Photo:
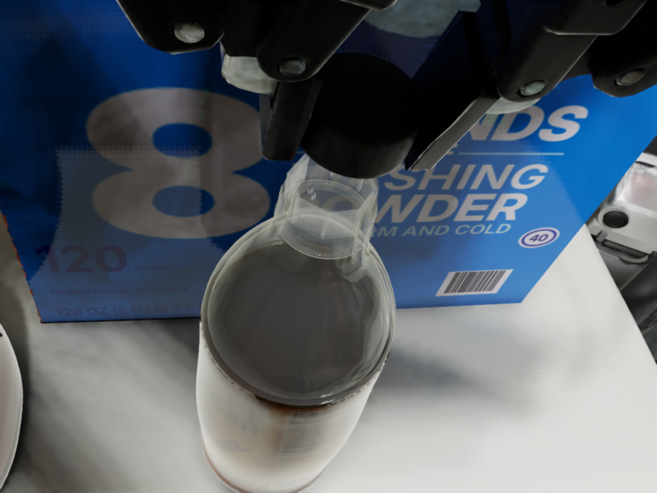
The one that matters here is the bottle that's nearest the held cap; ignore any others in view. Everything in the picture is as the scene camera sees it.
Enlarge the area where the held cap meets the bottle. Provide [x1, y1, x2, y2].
[210, 40, 460, 290]
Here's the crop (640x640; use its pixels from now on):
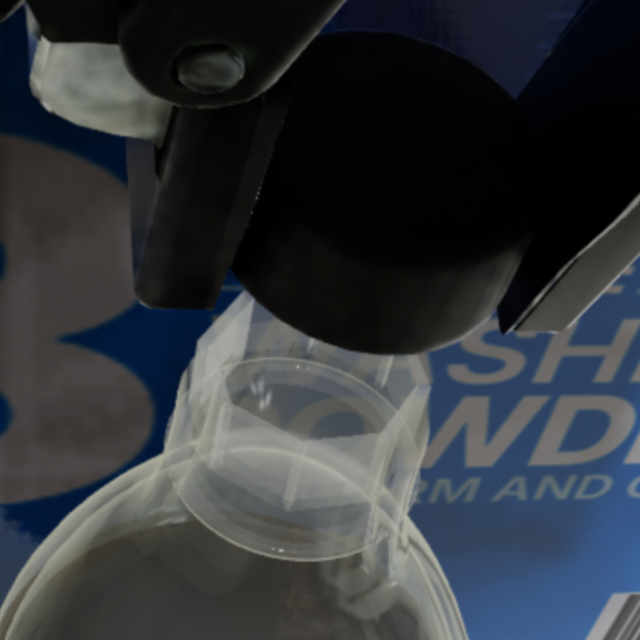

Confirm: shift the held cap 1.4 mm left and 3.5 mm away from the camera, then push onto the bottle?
No. That move goes the wrong way. Swing the held cap's back end 4° left and 6° away from the camera, pivoting on its lower end. Move the held cap 1.4 mm left and 3.5 mm toward the camera. Then guide it straight on.
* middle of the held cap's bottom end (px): (363, 232)
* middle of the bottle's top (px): (314, 362)
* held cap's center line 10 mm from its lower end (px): (391, 160)
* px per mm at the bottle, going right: 9.6
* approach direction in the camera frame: [-0.17, 0.60, 0.78]
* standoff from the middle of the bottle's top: 15.5 mm
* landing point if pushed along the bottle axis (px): (333, 343)
